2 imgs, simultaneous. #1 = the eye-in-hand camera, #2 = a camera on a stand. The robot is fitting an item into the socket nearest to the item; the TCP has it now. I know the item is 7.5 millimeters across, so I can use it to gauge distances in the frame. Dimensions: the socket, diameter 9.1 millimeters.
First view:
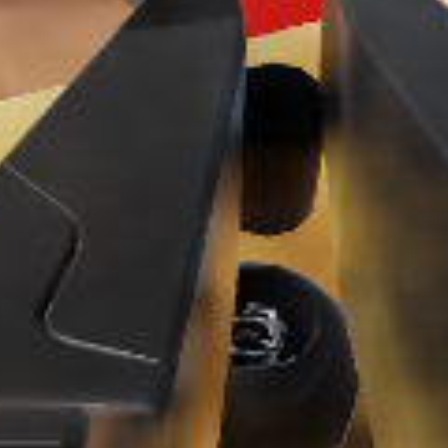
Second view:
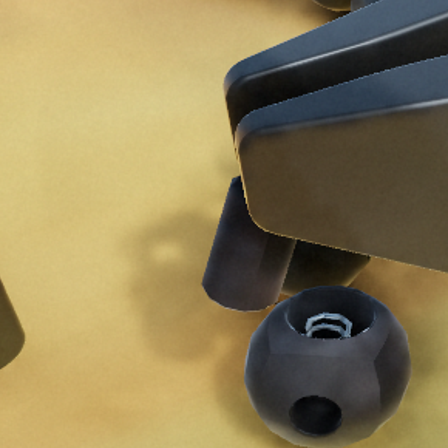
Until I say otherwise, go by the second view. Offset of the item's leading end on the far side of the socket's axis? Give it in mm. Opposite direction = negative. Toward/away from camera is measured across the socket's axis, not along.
0
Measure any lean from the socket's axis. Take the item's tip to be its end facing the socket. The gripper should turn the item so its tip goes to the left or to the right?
So the tip goes to the right.
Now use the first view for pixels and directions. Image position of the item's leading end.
(265, 196)
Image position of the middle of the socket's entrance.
(255, 315)
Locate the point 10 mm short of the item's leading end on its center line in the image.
(273, 123)
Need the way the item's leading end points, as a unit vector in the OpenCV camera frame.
[0.01, 0.70, 0.71]
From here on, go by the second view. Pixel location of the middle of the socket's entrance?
(331, 312)
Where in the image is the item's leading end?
(240, 291)
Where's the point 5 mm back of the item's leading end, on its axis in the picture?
(252, 252)
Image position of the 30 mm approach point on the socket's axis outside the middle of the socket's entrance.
(340, 55)
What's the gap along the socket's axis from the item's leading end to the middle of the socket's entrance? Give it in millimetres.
3 mm
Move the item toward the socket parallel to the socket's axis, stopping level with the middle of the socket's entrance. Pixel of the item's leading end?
(240, 317)
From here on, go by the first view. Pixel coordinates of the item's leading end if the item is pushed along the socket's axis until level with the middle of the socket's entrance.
(261, 226)
